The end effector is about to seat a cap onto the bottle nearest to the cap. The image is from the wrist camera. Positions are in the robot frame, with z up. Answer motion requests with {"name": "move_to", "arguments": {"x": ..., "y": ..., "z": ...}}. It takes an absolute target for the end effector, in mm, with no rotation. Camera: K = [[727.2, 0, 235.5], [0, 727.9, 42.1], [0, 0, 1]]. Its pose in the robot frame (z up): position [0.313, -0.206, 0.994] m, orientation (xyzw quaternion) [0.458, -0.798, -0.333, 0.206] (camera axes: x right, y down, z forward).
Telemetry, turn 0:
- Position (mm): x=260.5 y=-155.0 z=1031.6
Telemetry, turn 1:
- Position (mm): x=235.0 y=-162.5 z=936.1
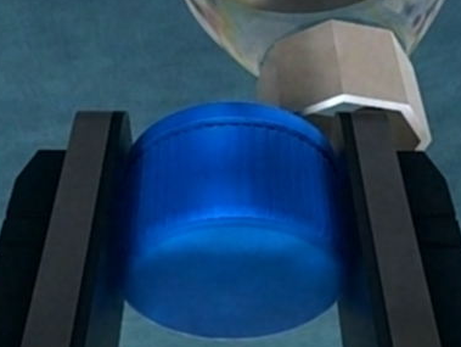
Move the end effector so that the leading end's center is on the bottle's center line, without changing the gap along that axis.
{"name": "move_to", "arguments": {"x": 226.6, "y": -177.2, "z": 936.1}}
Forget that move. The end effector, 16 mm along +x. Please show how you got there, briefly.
Now at x=235.0 y=-162.5 z=936.1
Move by x=16.0 y=0.0 z=0.0
x: 235.0 + 16.0 = 251.0
y: -162.5 + 0.0 = -162.5
z: 936.1 + 0.0 = 936.1
So: {"name": "move_to", "arguments": {"x": 251.0, "y": -162.5, "z": 936.1}}
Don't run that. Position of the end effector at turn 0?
x=260.5 y=-155.0 z=1031.6
